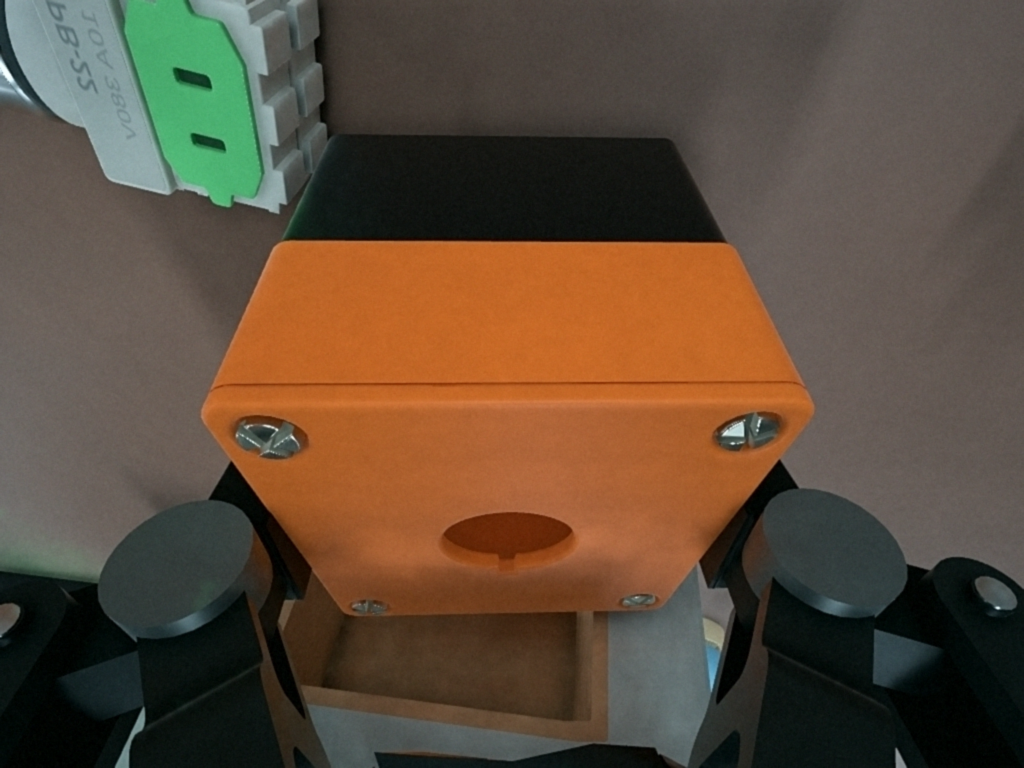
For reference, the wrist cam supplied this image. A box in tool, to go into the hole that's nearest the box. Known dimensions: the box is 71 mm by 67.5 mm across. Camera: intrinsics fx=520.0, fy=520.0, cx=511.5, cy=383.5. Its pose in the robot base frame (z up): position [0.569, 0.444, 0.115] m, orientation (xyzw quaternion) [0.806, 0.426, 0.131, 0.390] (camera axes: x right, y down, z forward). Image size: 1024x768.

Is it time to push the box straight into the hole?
No. Turn the box 9 degrees clockwise, as seen from its tail end. Move the box 13.6 mm left and 13.4 mm towards the camera. Then push it straight in.
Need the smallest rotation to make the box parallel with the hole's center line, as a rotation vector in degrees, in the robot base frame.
[-1, -1, 1]
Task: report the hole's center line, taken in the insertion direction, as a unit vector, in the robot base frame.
[0.78, -0.62, 0.00]
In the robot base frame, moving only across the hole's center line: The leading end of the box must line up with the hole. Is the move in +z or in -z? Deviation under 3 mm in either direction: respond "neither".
+z
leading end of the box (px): (502, 482)
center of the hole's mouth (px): (454, 551)
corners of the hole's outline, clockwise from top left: (361, 431), (596, 457), (591, 727), (264, 679)
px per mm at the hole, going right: 3.9
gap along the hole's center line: 10.0 mm
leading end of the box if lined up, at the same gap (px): (452, 534)
